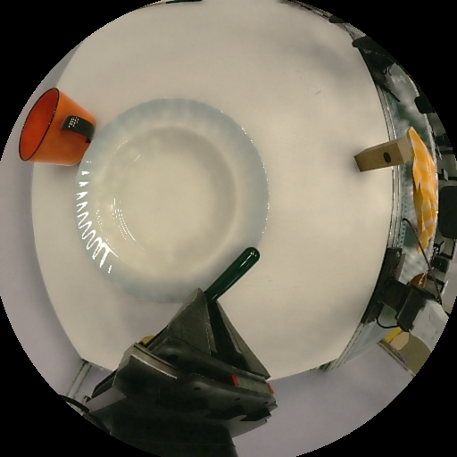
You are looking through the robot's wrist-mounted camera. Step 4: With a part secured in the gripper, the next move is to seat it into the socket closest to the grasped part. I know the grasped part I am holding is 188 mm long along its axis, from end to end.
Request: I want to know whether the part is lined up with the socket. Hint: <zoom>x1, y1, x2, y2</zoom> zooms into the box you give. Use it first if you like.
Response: <zoom>180, 50, 440, 310</zoom>
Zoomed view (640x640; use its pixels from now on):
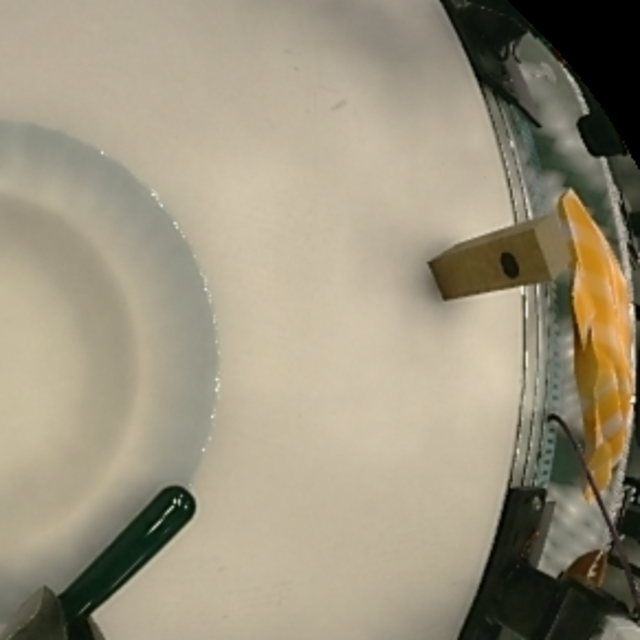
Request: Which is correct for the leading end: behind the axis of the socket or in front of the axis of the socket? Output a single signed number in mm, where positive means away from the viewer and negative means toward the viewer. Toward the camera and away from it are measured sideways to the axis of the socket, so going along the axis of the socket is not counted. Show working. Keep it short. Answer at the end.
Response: Leading end at (189, 491), socket at (509, 265)
Gap along the axis ≈ 217.5 mm
Pushed straight in, it lands at (509, 264)
Its miss has a component of 0.1 px away from the viewer
Scale that way ≈ 1.35 px/mm
Offset = 0.1 / 1.35 = 0.1 mm
Final answer: 0.1
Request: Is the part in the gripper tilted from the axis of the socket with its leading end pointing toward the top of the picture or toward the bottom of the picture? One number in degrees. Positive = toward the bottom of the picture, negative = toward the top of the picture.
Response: -15
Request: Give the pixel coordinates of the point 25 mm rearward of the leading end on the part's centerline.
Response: (135, 546)
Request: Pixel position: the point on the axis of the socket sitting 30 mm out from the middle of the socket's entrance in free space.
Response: (489, 281)
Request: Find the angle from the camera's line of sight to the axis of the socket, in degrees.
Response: 30
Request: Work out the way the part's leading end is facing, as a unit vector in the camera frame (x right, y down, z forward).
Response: [0.70, -0.71, 0.05]
